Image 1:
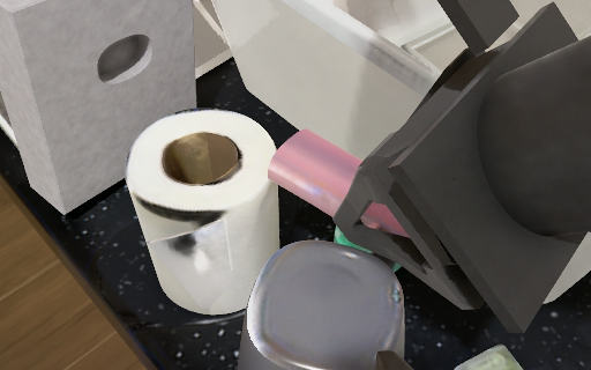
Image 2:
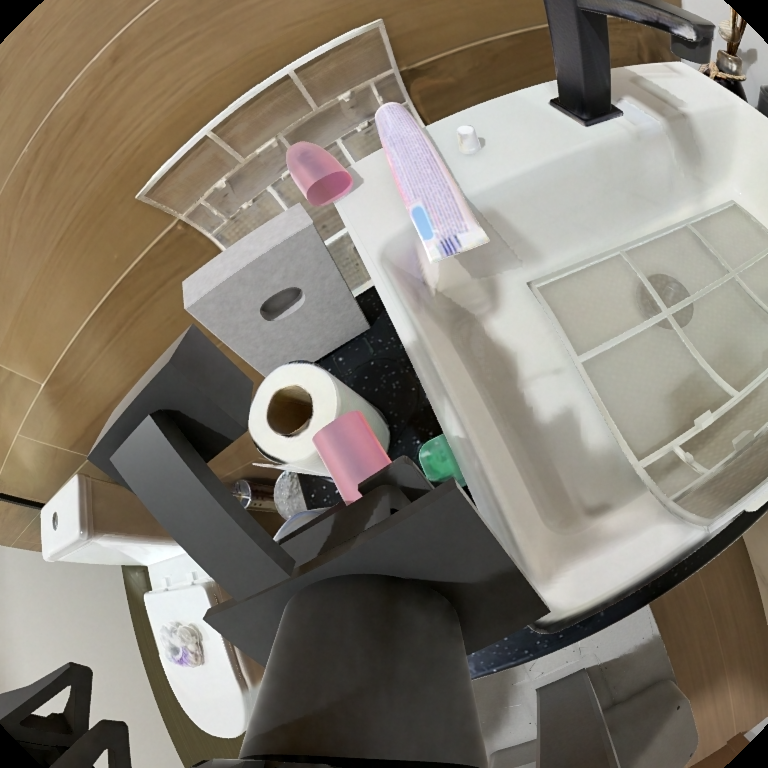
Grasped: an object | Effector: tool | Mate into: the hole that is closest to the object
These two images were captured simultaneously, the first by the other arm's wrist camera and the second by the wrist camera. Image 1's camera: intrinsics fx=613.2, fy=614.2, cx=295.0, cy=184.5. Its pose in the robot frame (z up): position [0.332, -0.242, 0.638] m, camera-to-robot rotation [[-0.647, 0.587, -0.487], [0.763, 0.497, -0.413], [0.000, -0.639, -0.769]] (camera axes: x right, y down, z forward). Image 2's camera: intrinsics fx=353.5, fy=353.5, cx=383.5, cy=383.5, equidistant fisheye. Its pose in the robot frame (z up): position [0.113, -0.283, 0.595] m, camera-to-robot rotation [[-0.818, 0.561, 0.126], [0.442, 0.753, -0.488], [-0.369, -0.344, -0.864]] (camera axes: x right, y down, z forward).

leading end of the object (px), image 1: [289, 154]
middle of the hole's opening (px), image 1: [125, 59]
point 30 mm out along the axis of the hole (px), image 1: [160, 81]
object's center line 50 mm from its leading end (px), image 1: [374, 204]
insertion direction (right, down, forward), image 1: [-0.76, -0.50, 0.41]
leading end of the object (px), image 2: [337, 428]
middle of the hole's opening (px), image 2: [282, 304]
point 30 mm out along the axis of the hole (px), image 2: [292, 328]
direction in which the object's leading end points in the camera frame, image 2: [-0.50, -0.73, 0.47]
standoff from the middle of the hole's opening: 124.4 mm
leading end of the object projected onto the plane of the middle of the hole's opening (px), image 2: [280, 300]
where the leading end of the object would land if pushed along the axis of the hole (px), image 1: [126, 51]

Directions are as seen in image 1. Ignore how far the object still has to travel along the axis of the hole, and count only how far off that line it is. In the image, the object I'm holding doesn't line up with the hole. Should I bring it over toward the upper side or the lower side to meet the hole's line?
lower

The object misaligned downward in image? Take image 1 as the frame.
No

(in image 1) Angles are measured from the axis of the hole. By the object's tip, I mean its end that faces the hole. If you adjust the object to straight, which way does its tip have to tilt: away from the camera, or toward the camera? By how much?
Away from the camera, 3 degrees

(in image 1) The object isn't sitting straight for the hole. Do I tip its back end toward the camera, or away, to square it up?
Toward

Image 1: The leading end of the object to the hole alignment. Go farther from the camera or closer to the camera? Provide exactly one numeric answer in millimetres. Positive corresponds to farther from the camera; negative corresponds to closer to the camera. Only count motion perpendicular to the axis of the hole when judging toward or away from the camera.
2.9
